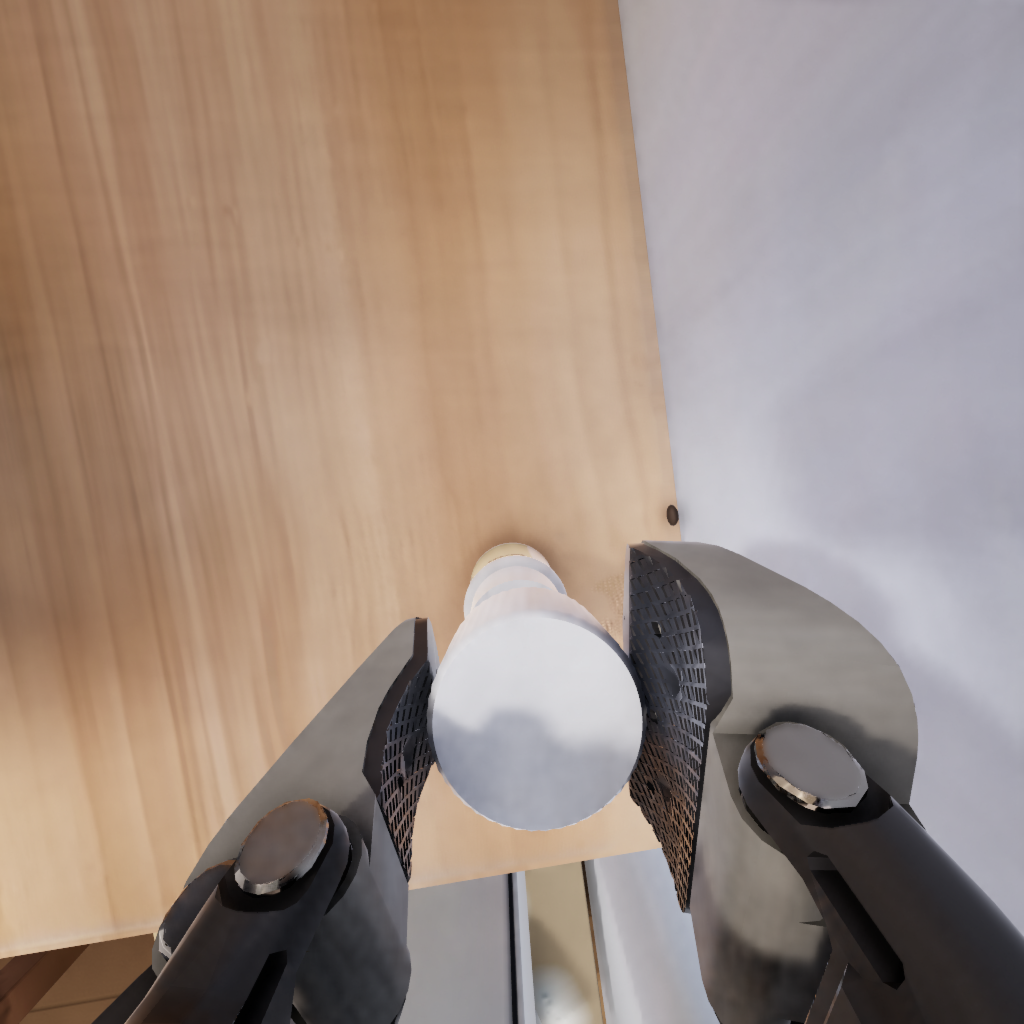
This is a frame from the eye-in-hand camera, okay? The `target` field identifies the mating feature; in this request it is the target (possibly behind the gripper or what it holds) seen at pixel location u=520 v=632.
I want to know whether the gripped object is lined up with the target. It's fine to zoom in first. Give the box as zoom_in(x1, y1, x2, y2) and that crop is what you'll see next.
zoom_in(360, 500, 690, 830)
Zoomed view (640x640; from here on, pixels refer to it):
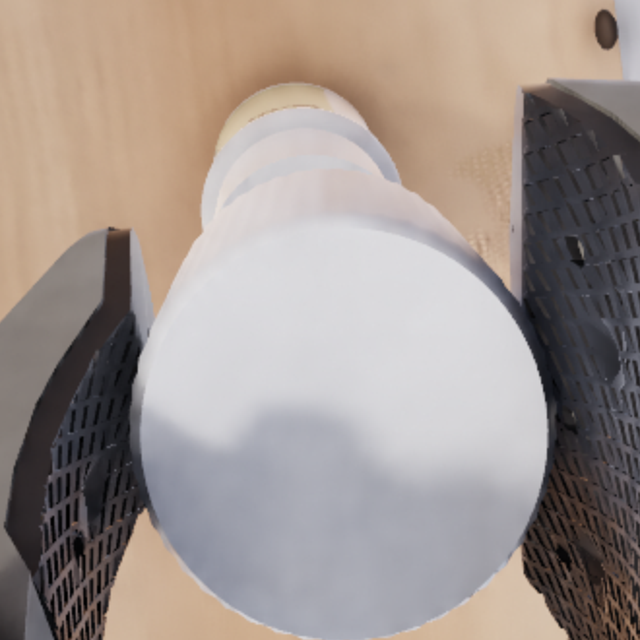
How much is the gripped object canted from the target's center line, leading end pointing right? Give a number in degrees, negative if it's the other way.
+0.9
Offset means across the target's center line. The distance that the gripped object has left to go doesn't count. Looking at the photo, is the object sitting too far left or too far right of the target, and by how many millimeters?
Too far right, 0.6 mm
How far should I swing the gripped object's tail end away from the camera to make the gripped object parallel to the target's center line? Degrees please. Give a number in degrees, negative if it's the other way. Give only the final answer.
+4.4
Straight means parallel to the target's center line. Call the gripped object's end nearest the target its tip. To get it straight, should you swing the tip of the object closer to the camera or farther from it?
closer
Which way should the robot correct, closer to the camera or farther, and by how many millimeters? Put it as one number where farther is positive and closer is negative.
+2.9 mm
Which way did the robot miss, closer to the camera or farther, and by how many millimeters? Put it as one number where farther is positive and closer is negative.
-2.9 mm
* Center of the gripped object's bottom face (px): (329, 330)
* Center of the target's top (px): (311, 257)
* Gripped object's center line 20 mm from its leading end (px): (341, 410)
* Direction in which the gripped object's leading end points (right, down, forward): [-0.01, 0.02, 1.00]
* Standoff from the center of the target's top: 32.8 mm
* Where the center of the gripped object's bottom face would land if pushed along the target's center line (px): (312, 238)
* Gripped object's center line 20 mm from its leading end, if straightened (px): (347, 427)
